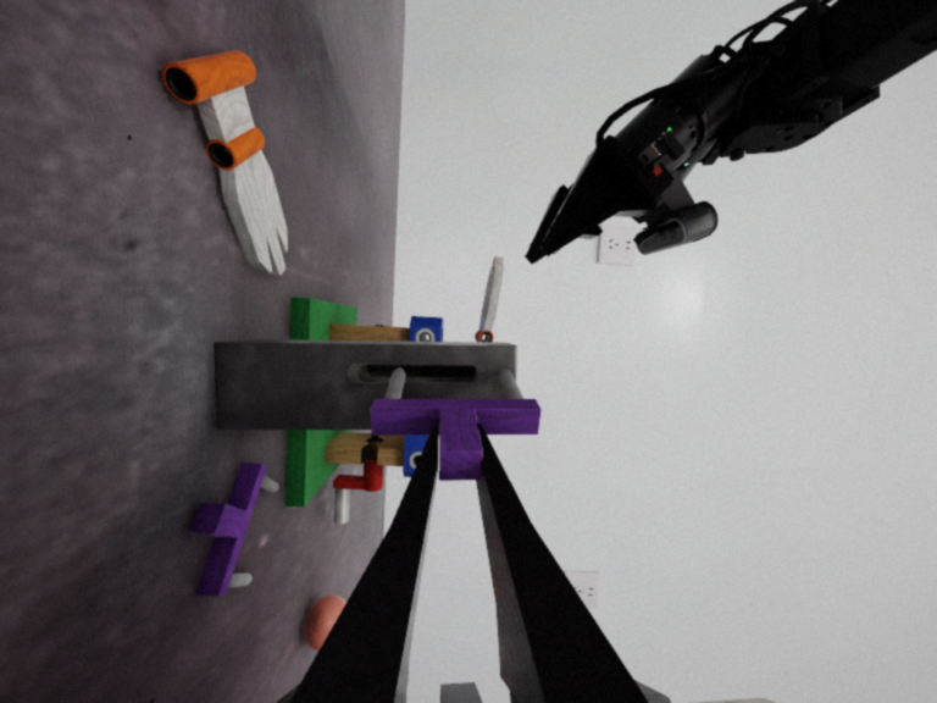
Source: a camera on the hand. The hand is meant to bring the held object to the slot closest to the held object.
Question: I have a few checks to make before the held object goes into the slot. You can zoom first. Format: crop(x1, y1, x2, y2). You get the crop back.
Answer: crop(370, 240, 660, 530)
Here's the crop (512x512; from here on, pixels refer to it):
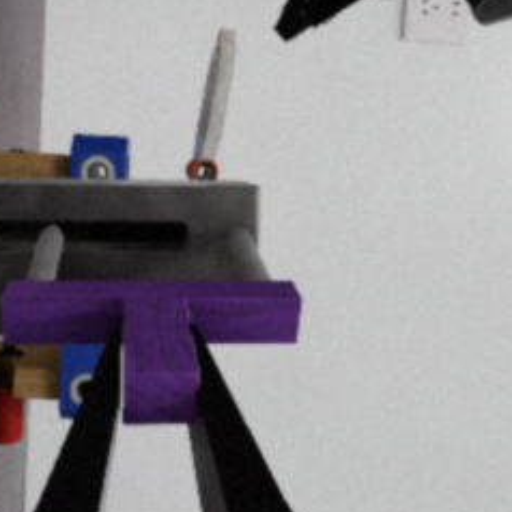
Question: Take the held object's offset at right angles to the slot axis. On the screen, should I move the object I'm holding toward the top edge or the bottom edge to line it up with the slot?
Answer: bottom
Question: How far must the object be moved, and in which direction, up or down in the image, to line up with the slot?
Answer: 2 mm down
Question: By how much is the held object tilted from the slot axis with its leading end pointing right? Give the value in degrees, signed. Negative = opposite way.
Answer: -2
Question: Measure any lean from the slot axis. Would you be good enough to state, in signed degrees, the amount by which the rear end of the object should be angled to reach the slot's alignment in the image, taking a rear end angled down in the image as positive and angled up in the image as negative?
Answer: -16°
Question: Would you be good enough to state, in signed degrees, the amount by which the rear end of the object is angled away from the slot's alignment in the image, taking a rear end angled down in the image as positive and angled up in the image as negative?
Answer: +16°
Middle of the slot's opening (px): (84, 235)
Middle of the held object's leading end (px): (146, 229)
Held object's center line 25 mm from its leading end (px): (149, 266)
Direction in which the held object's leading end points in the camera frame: [-0.08, -0.35, 0.94]
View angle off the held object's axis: 23 deg
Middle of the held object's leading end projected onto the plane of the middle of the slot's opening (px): (146, 228)
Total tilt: 16 deg
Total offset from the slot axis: 19 mm
